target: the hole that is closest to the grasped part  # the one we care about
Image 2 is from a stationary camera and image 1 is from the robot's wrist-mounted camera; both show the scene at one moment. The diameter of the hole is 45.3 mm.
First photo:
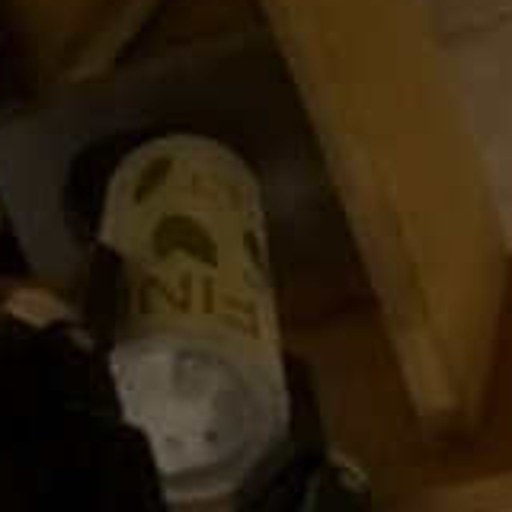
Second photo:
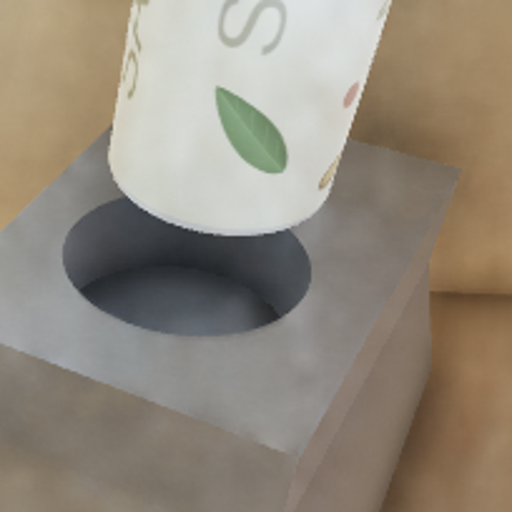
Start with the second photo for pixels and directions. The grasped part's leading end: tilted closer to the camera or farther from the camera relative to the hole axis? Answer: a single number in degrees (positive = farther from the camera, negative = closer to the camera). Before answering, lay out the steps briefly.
Leading end at [215, 176]
30 mm back along its center line: [253, 18]
If it were straight, that would be at [243, 17]
The difference has a component of 0.5 px closer to the camera
At about 2.59 px/mm, that's 0.5 / 2.59 = 0.2 mm
Its back end leans asin(0.2 / 30) = 0° that way
So: 0

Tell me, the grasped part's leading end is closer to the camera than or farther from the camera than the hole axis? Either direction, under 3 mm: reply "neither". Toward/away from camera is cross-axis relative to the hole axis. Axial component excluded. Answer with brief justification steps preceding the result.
The second photo: leading end at [215, 176], hole at [185, 258]
The first photo: leading end at [183, 202], hole at [140, 204]
Let g be the gap along the axis, d the offset away from the second photo's camera, and s the offset to the right in the second photo
s ≈ 3.0 mm
In the second photo it looks 15.4 mm out along the axis: 0.82 g + 0.57 d - 0.01 s = 15.4
In the first photo it looks -3.0 mm out along the axis: 0.41 g - 0.67 d + 0.62 s = -3.0
Solving: g = 9.7 mm, d = 13.2 mm
So: Farther
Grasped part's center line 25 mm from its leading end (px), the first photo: [182, 247]
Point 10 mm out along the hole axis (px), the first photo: [137, 219]
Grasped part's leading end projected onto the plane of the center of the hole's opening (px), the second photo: [208, 220]
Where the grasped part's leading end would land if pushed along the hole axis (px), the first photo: [184, 188]
